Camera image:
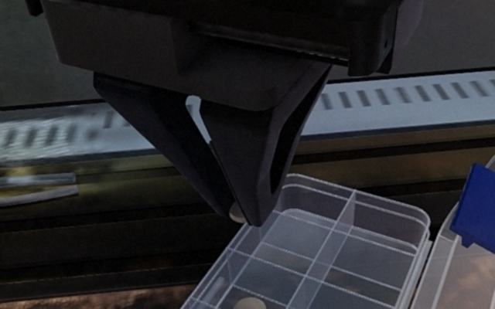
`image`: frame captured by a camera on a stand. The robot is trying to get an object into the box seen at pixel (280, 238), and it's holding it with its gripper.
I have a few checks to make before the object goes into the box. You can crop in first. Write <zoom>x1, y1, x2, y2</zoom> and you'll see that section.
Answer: <zoom>90, 20, 370, 300</zoom>
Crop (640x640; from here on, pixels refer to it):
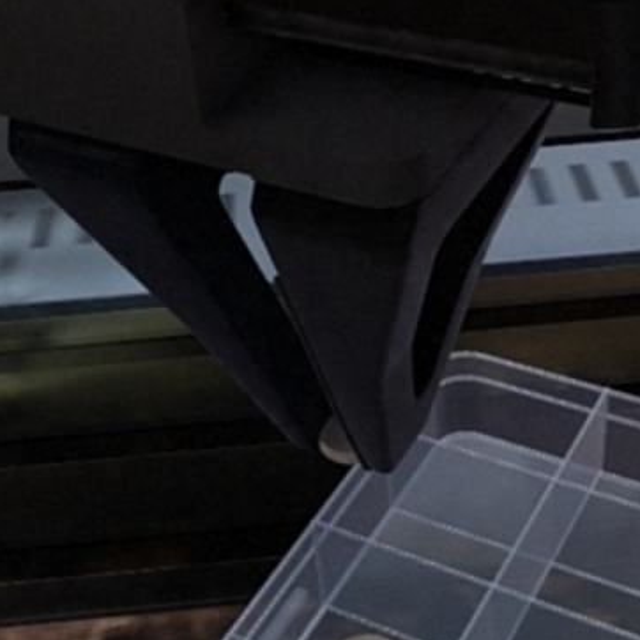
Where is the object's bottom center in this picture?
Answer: [355, 444]
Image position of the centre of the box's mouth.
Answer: [435, 500]
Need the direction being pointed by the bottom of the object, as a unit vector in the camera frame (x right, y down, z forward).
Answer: [0.06, 0.80, 0.59]
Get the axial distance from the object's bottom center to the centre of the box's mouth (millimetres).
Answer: 1.4 mm
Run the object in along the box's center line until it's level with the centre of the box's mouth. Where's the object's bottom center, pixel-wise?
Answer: [355, 451]
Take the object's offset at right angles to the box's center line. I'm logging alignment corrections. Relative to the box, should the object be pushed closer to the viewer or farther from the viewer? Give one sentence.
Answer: It should be pushed closer to the viewer.
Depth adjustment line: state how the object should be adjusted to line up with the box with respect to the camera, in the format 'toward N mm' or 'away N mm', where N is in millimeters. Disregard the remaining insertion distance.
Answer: toward 12.5 mm
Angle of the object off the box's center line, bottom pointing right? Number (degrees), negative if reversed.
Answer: 0
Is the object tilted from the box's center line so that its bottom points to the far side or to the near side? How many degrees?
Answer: far side, 1°
